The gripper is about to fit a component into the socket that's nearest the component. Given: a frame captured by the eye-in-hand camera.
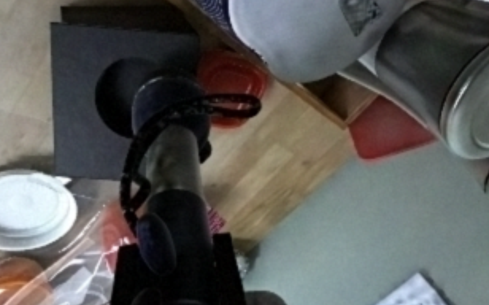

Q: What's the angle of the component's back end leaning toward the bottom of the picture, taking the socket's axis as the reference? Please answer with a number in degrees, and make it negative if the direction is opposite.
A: +18.9
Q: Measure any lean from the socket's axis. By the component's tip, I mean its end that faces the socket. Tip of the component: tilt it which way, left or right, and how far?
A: 2.5° to the right
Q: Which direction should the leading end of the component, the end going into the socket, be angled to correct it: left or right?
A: right
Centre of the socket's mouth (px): [135, 99]
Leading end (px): [170, 100]
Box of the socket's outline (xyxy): [94, 57, 176, 139]
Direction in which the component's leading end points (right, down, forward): [-0.05, -0.63, 0.78]
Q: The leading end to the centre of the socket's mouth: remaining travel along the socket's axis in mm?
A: Hard to tell when looking along the axis: about 0 to 11 mm. A side view would help.
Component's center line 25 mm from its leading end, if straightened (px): [169, 108]
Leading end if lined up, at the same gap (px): [134, 101]
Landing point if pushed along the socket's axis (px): [170, 98]
